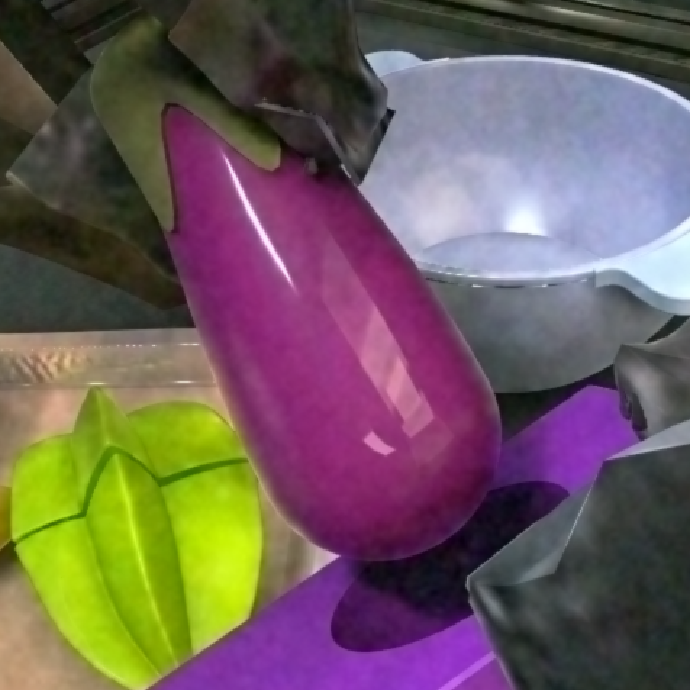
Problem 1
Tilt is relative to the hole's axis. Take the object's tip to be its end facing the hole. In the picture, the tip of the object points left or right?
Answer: left
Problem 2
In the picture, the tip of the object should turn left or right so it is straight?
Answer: right
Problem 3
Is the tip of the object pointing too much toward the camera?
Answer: Yes
